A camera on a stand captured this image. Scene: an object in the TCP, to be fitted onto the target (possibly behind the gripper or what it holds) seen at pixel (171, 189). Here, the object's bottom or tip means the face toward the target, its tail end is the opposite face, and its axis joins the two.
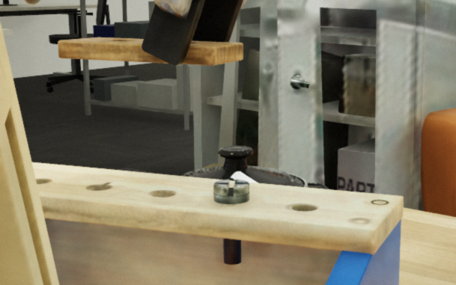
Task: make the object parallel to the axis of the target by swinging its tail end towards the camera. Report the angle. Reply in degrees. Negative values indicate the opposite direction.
1
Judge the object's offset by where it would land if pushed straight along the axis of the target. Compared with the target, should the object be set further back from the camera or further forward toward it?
Further back
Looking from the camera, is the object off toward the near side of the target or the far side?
Near side
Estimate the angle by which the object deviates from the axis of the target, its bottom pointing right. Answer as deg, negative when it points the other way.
-1
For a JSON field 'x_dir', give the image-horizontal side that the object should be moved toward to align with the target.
right
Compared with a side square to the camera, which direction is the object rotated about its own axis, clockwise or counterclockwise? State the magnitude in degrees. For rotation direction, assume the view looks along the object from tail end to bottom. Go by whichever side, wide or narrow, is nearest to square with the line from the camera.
Clockwise, 28 deg
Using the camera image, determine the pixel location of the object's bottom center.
(151, 59)
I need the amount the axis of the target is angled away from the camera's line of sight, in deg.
76 deg
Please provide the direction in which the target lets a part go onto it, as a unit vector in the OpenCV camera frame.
[0.00, 0.98, 0.22]
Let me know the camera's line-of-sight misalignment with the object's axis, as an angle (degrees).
86 deg
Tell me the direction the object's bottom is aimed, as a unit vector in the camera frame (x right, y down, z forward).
[-0.02, 0.98, 0.20]
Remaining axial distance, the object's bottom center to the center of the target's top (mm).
73.6 mm
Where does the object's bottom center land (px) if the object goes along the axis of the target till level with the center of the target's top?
(156, 194)
